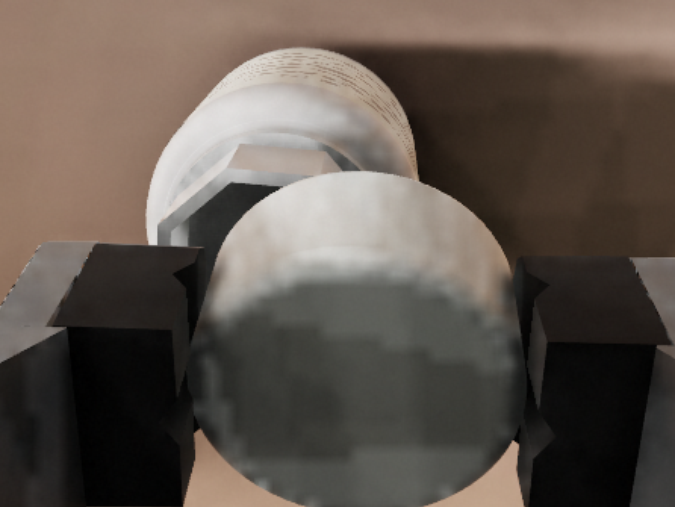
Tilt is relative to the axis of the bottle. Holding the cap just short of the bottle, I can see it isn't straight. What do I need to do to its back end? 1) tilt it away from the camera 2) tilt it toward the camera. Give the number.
2
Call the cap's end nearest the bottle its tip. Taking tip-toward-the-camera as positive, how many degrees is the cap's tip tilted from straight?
14 degrees
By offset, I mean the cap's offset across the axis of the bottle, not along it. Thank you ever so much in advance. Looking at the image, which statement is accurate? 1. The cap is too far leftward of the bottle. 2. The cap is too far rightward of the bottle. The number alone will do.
2
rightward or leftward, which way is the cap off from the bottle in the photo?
rightward
